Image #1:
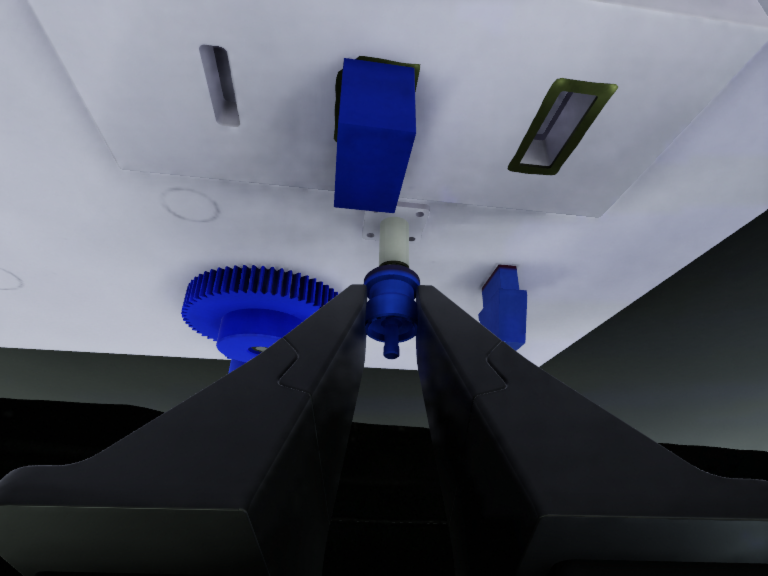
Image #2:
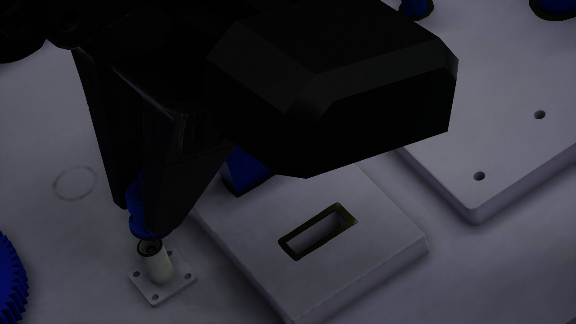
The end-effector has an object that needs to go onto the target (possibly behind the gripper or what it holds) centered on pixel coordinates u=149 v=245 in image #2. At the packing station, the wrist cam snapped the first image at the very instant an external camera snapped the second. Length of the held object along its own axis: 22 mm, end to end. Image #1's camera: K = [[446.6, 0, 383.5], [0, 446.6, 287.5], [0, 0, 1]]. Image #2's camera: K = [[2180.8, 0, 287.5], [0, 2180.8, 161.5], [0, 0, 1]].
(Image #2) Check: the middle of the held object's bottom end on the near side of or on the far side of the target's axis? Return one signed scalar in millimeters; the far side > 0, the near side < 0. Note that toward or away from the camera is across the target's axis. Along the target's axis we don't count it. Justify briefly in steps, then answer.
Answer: Image #2: leading end at (152, 226), target at (149, 245)
Image #1: leading end at (391, 280), target at (393, 270)
Let g be the gap along the axis, d the offset away from image #2's camera, and s the offset to the right in image #2
s ≈ 3.3 mm
In image #2 it looks 5.0 mm out along the axis: 0.69 g + 0.73 d = 5.0
In image #1 it looks 2.8 mm out along the axis: 0.87 g - 0.18 d - 0.46 s = 2.8
Solving: g = 5.3 mm, d = 1.8 mm
=> 1.8
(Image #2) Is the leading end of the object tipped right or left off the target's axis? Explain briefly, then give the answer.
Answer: Leading end at (152, 226)
10 mm back along its center line: (148, 202)
If it were straight, that would be at (144, 205)
The difference has a component of 5.3 px right
At about 3.24 px/mm, that's 5.3 / 3.24 = 1.6 mm
Its back end leans asin(1.6 / 10) = 9° that way, so its leading end points left
=> Left
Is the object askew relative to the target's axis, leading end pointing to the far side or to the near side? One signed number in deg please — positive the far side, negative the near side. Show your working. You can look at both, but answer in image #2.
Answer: Leading end at (152, 226)
10 mm back along its center line: (148, 202)
If it were straight, that would be at (144, 205)
The difference has a component of 1.5 px to the far side
At about 2.31 px/mm, that's 1.5 / 2.31 = 0.6 mm
Its back end leans asin(0.6 / 10) = 3° that way, so its leading end points to the near side
=> -3
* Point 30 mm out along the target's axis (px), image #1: (393, 377)
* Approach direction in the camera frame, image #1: [0.01, -0.89, 0.46]
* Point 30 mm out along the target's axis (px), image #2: (122, 182)
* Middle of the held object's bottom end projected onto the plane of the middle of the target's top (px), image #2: (157, 237)
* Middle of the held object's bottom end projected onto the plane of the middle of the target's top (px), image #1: (391, 263)
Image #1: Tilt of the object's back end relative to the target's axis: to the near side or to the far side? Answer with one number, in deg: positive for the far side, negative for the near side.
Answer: -10
